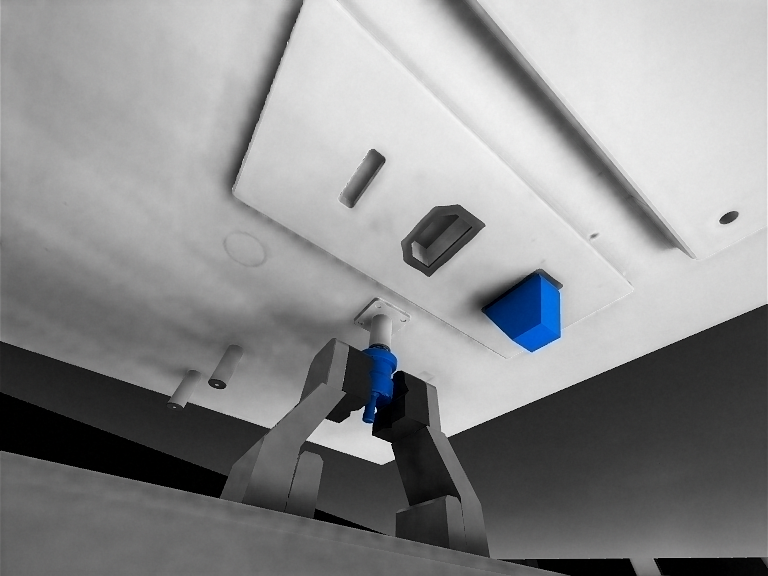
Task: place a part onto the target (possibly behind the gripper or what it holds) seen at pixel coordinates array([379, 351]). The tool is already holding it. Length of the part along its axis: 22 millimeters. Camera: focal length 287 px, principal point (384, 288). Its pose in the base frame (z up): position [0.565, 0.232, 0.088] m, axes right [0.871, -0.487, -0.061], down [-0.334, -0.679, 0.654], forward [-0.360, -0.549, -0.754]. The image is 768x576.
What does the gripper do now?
Tilt the part's back end 3° to the right and 5° nearer to the camera, pivoting on its leading end. Then slide it straight on.

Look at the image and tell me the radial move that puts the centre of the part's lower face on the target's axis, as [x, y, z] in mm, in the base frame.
[0.3, -0.3, 0.0]

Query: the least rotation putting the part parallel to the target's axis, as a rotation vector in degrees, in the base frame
[-2, 5, 0]

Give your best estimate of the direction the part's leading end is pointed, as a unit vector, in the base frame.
[0.09, 0.04, -1.00]
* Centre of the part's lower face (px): (377, 358)
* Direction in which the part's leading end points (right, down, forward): [0.12, -0.71, 0.70]
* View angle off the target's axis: 54°
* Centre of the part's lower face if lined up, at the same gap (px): (378, 358)
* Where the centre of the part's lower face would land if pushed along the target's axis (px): (378, 351)
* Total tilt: 6°
